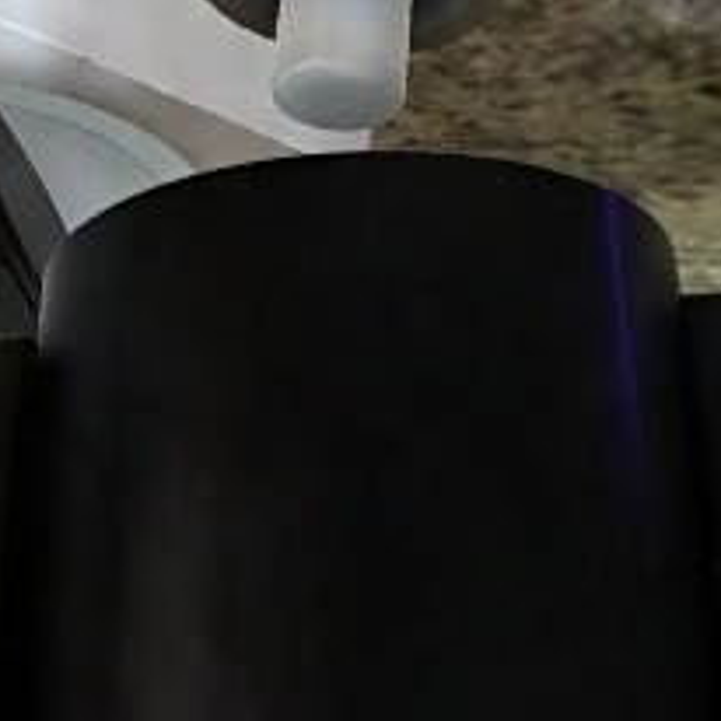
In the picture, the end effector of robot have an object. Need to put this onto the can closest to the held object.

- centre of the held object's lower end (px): [364, 289]
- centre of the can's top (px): [336, 105]
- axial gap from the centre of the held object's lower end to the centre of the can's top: 0.0172 m
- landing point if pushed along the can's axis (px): [378, 107]
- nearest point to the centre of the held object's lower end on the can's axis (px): [319, 287]
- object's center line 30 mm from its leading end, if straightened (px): [335, 676]
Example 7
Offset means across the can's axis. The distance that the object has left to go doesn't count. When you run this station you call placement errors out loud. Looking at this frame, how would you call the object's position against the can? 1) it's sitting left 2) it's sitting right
2
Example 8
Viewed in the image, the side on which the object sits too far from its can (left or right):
Right
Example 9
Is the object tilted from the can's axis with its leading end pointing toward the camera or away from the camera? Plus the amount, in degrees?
0°
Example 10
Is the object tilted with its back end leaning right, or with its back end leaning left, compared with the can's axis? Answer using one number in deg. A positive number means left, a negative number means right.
-5
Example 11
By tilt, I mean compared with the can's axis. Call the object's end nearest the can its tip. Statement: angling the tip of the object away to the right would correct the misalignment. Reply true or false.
true
